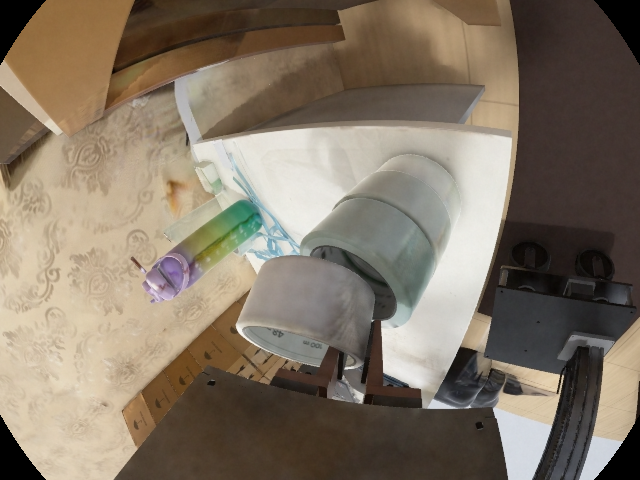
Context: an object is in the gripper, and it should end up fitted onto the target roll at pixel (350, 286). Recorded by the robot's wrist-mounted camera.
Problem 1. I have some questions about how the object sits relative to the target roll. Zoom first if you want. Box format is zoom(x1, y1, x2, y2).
zoom(220, 160, 480, 420)
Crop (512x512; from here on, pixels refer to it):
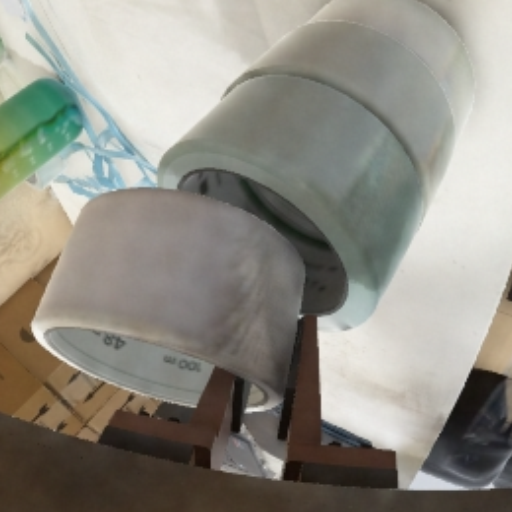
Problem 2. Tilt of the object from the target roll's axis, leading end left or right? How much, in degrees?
23 degrees left
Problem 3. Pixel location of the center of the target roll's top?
[256, 249]
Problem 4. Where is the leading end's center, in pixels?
[188, 257]
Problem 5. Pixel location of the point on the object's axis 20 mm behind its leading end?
[174, 303]
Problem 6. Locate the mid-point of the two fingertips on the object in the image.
[275, 341]
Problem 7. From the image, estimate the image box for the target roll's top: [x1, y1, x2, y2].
[154, 142, 377, 334]
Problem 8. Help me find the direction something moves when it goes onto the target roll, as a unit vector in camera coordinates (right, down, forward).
[0.61, -0.60, 0.52]
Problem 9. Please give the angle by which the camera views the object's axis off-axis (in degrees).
63
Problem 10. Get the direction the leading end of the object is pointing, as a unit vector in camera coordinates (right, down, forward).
[0.24, -0.75, 0.62]
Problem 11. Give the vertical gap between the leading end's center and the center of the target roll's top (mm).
20
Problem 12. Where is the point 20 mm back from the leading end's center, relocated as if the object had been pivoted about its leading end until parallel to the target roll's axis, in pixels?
[155, 294]
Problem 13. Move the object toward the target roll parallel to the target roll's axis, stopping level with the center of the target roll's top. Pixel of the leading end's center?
[218, 223]
